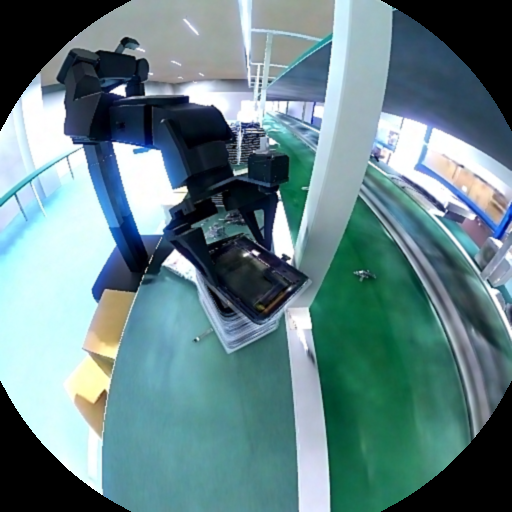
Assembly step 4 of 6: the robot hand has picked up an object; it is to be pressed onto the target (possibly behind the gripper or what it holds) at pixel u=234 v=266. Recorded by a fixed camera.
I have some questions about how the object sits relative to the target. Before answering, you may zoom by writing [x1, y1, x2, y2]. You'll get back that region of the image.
[130, 160, 370, 400]
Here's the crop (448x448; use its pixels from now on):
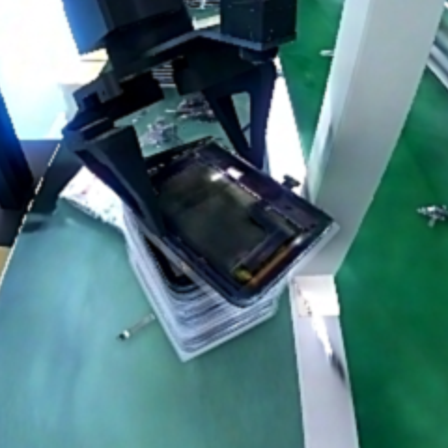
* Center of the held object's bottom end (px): [223, 213]
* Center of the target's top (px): [195, 199]
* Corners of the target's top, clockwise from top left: [110, 167], [211, 134], [297, 234], [173, 292]
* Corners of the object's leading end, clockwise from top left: [109, 198], [210, 139], [341, 227], [243, 326]
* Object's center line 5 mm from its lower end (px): [223, 208]
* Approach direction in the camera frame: [-0.06, 0.71, 0.70]
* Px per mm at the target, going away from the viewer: 1.0
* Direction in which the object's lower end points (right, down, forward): [-0.07, 0.72, 0.69]
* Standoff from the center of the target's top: 3.5 mm
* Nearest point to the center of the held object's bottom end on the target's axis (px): [195, 195]
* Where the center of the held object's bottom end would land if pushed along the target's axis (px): [223, 217]
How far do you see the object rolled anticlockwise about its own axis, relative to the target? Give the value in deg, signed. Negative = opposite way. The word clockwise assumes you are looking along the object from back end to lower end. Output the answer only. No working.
15
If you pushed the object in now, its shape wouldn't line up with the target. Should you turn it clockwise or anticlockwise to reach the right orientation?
Turn it clockwise.
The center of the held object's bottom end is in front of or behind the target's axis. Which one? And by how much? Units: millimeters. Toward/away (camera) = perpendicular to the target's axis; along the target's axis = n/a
In front, 16.0 mm
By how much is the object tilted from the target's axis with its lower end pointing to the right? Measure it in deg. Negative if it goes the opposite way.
0
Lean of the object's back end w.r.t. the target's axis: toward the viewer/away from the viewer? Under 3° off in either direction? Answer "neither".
neither
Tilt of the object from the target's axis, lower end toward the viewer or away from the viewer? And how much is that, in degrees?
Toward, 1°
